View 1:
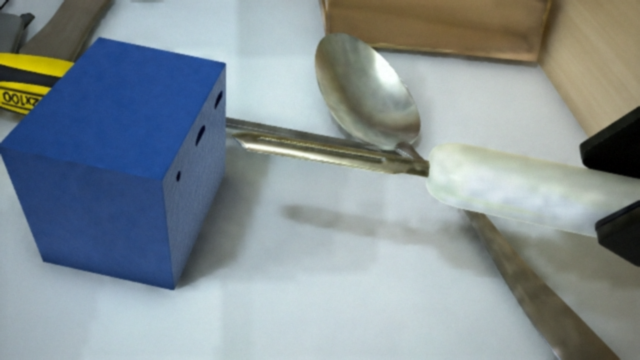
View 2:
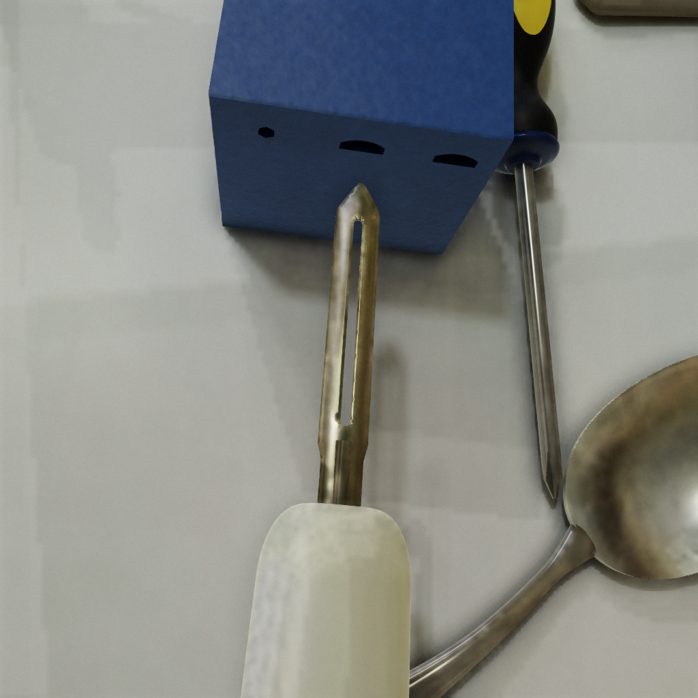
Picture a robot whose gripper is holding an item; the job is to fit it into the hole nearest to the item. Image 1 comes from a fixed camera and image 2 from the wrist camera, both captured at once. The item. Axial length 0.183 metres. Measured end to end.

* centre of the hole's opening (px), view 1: (200, 134)
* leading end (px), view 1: (231, 134)
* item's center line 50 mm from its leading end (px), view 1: (370, 162)
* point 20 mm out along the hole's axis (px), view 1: (254, 145)
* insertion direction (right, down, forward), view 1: [-0.98, -0.20, 0.02]
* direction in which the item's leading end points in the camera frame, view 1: [-0.98, -0.20, 0.03]
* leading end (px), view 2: (360, 183)
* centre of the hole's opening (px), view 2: (362, 146)
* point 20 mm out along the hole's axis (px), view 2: (356, 223)
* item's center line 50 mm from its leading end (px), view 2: (344, 403)
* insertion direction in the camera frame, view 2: [0.07, -0.95, 0.30]
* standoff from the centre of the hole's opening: 11.6 mm
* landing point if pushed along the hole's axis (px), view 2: (364, 139)
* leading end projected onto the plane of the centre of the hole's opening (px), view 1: (200, 128)
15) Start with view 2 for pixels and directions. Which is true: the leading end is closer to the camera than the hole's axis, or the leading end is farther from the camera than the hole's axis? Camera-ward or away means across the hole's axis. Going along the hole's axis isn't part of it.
closer
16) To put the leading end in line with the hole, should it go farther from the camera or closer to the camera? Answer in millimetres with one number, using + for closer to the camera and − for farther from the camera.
-2.8
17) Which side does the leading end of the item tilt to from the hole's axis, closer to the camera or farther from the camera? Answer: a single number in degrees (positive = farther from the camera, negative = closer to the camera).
0
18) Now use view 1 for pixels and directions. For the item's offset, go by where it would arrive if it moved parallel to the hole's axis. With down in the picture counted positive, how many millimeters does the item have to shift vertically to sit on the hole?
2.1 mm
